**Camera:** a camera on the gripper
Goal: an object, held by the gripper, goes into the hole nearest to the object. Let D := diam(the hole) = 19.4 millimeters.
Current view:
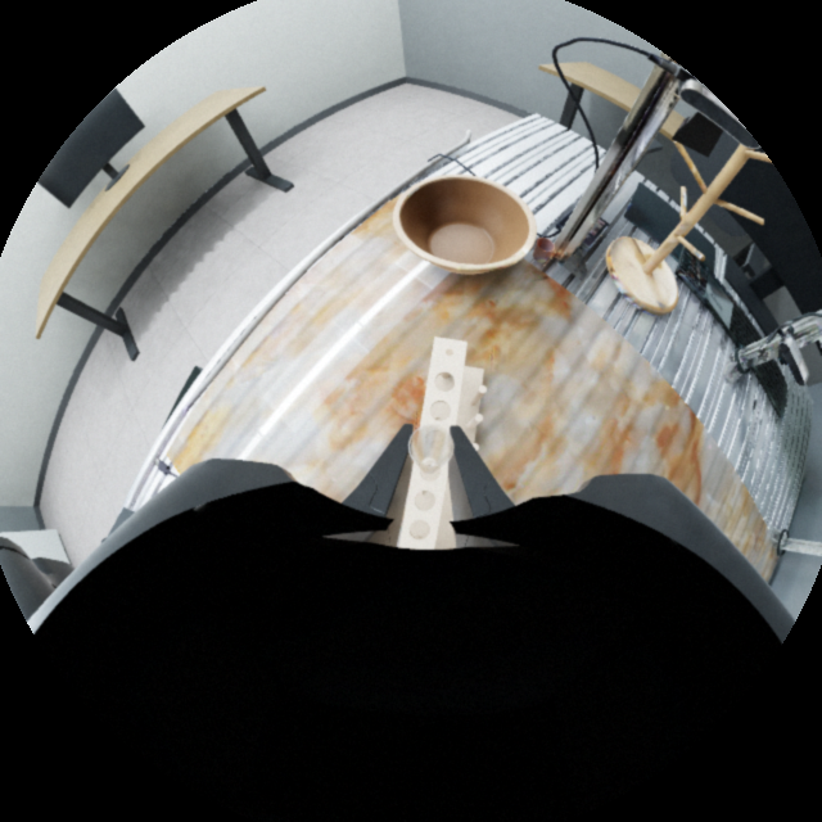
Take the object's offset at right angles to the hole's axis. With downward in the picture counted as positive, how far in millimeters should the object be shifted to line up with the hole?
+5.2 mm

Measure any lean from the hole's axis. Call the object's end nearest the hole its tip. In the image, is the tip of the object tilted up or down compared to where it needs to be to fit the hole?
down

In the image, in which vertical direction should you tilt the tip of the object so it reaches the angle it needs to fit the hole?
Up
